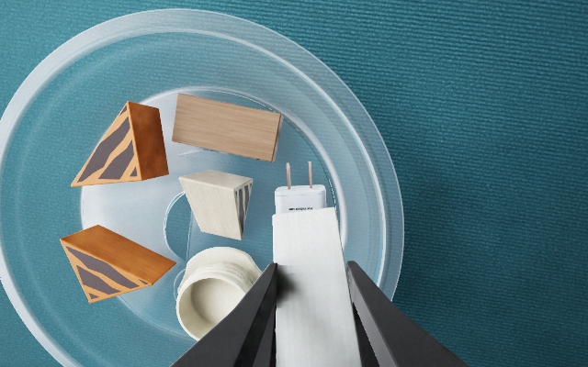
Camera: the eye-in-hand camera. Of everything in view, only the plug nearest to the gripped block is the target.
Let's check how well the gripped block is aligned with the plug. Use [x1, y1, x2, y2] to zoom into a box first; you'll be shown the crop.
[170, 110, 410, 350]
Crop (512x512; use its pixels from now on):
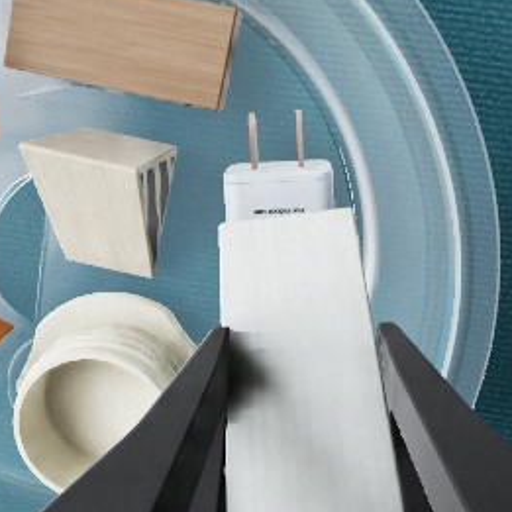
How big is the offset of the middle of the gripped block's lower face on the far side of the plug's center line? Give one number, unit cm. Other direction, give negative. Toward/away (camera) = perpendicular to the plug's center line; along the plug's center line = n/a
0.19
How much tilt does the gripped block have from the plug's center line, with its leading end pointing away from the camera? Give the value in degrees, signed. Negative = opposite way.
-4
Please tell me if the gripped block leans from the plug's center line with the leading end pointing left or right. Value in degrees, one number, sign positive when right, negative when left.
0
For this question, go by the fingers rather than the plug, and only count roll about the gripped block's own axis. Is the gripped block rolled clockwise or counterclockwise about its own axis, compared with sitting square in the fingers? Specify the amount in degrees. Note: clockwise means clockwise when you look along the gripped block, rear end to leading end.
5° counterclockwise
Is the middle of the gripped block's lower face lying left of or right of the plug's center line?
Right
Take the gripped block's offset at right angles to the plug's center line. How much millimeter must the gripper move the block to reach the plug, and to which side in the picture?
4.6 mm to the left
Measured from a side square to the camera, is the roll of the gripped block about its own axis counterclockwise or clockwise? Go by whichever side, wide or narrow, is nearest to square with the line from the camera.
Counterclockwise
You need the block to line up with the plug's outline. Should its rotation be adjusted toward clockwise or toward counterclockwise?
It should be adjusted toward clockwise.
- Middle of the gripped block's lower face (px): [298, 306]
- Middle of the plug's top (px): [281, 253]
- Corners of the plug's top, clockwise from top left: [226, 175], [327, 170], [334, 329], [237, 332]
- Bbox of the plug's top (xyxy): [226, 170, 334, 332]
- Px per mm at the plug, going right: 3.8
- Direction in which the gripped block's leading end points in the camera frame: [0.05, -0.22, 0.97]
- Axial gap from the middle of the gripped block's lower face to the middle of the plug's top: 2.88 cm
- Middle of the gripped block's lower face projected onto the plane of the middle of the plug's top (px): [298, 261]
